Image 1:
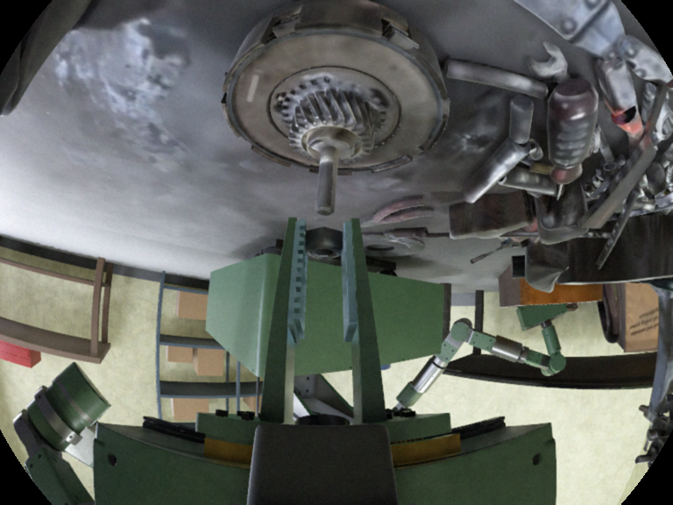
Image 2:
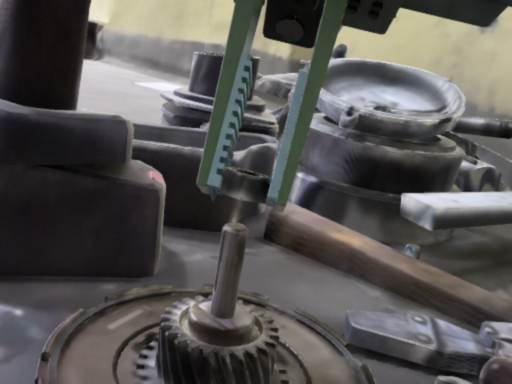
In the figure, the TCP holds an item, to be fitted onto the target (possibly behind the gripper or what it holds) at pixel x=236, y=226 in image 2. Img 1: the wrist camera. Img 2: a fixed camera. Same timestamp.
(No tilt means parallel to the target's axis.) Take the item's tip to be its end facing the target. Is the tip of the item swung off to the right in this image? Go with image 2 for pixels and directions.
No.
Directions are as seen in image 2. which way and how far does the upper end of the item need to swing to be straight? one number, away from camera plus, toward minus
-7.7°
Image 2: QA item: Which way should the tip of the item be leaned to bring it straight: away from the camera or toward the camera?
The tip should be leaned 7.7° away from the camera.
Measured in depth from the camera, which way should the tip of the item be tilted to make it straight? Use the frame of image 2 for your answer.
Away from the camera
